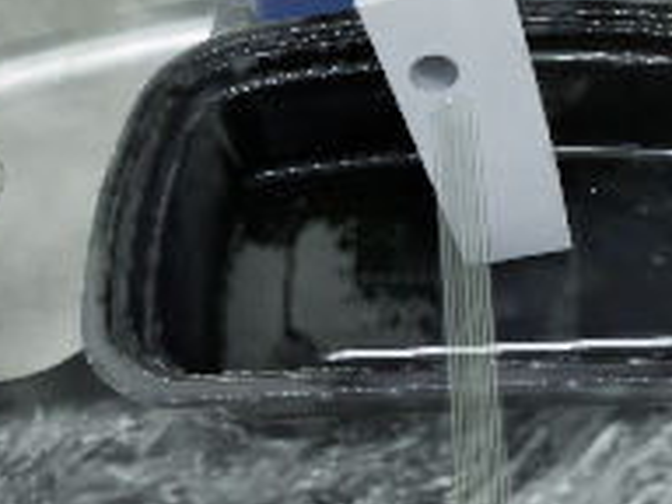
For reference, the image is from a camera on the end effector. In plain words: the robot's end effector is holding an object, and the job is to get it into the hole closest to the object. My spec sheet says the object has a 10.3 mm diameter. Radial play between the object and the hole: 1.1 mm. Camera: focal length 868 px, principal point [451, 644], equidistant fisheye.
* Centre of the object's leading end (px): [453, 110]
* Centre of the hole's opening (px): [433, 73]
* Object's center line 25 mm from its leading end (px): [458, 178]
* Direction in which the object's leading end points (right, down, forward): [-0.04, -0.96, 0.28]
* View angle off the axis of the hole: 37°
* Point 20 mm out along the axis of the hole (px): [437, 122]
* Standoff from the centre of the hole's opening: 14 mm
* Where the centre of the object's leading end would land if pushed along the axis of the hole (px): [450, 78]

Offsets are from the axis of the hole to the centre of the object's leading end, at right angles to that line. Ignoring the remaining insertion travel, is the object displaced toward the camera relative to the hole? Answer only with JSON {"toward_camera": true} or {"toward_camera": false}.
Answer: {"toward_camera": false}

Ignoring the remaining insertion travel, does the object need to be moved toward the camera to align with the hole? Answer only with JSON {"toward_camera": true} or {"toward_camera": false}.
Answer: {"toward_camera": true}

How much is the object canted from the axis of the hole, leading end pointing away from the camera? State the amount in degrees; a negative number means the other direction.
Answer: 1

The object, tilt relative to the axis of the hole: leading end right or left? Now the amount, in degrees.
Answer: Right, 1°

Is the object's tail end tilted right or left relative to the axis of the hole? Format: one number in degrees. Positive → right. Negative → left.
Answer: -1
